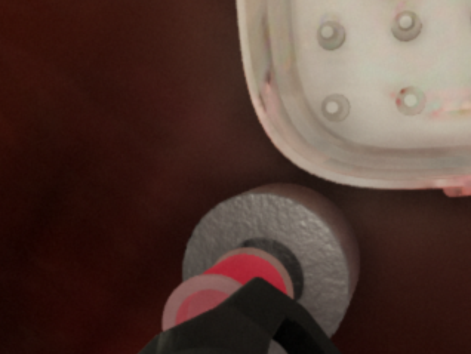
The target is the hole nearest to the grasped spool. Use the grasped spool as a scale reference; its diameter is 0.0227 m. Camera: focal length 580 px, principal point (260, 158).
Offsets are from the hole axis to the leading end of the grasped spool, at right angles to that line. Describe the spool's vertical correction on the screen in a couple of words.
Move it down
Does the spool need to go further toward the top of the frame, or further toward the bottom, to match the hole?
Further toward the bottom
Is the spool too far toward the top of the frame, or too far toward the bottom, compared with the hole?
Too far toward the top
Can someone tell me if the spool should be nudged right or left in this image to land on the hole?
It should be nudged left.
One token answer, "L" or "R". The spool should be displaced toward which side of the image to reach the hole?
L
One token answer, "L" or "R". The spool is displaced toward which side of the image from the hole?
R
